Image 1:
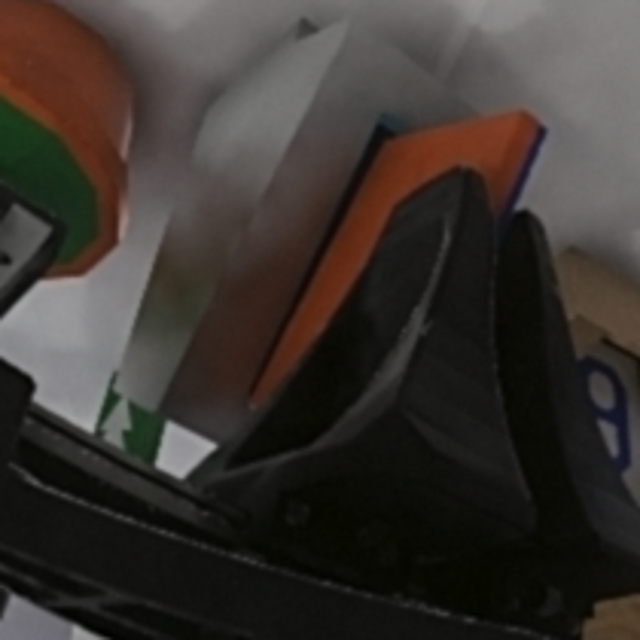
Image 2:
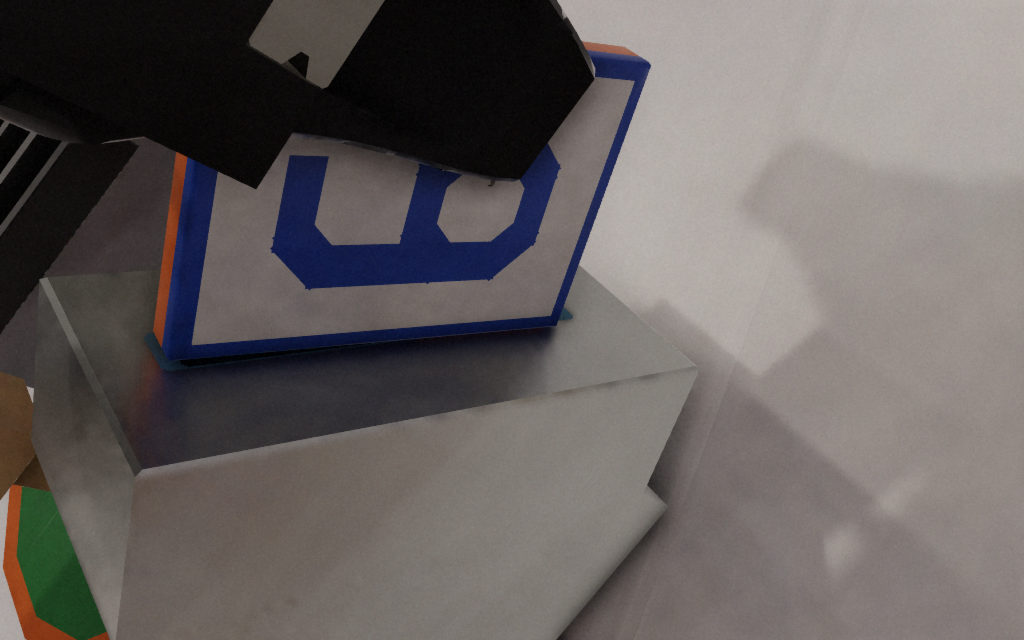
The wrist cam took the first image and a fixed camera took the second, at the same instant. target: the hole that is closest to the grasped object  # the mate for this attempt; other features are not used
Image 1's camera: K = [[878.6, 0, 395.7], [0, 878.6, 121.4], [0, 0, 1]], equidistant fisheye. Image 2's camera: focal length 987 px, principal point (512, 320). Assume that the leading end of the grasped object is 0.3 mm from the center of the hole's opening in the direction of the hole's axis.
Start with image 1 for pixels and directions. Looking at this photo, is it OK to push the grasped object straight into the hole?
Not yet. Roll the grasped object 2° counterclockwise, as seen from its back end. Move the grasped object 2.9 mm toward the top of the picture. Then push it straight in.
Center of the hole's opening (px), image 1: (330, 261)
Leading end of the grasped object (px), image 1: (331, 274)
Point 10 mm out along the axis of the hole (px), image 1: (352, 262)
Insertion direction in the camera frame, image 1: [-0.55, 0.13, 0.83]
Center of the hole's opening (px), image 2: (385, 325)
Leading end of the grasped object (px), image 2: (377, 330)
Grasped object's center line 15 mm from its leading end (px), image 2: (398, 250)
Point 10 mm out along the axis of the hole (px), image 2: (399, 273)
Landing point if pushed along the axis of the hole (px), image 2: (377, 332)
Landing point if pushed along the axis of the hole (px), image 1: (331, 274)
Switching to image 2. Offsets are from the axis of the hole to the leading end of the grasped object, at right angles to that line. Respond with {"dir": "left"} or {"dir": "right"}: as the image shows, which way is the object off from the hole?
{"dir": "left"}
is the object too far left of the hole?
yes
